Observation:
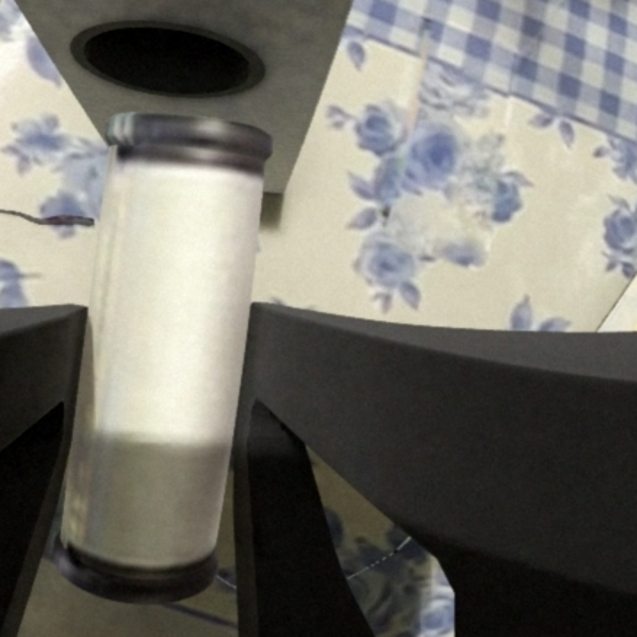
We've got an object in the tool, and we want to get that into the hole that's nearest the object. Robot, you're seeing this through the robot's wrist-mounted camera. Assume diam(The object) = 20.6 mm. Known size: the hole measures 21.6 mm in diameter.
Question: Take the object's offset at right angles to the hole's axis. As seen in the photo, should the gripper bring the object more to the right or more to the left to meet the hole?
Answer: It should bring it more to the left.

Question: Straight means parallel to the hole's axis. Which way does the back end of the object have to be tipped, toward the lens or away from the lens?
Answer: Toward the lens
